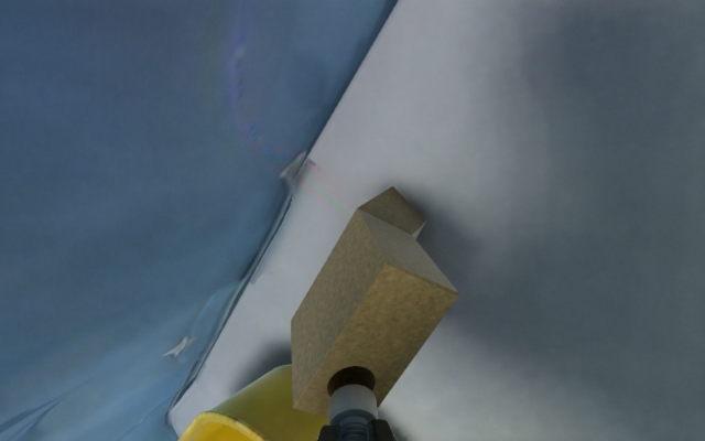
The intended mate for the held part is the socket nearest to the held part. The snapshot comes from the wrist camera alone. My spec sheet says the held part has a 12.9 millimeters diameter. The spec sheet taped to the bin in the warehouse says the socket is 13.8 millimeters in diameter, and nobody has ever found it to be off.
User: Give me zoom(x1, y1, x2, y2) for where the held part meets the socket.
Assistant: zoom(290, 321, 410, 441)
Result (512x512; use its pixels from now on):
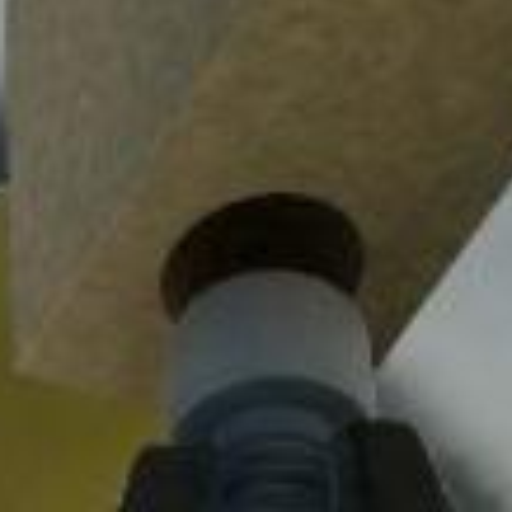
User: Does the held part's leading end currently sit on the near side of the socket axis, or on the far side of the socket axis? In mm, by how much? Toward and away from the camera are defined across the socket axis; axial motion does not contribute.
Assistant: far side, 3 mm
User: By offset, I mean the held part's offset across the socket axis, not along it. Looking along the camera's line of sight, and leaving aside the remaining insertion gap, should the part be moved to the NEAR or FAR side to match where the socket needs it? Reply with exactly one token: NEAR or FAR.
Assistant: NEAR
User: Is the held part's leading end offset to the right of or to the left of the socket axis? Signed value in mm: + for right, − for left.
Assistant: -1
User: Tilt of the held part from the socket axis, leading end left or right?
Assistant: right
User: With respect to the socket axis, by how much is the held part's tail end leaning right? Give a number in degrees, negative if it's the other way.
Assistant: -8
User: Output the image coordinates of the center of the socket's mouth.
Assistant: (263, 274)
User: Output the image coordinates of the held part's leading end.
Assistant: (268, 337)
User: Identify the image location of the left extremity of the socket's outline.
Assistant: (160, 302)
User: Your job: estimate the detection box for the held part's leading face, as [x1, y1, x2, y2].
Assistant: [170, 264, 367, 406]
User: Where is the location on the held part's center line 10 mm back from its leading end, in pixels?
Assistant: (275, 482)
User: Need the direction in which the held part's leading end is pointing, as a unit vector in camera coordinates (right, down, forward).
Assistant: [-0.04, -0.39, 0.92]
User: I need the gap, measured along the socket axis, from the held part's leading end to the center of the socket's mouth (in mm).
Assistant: 2 mm
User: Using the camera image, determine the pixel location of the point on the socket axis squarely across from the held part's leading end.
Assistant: (270, 302)
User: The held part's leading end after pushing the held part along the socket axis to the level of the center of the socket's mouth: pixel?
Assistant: (262, 308)
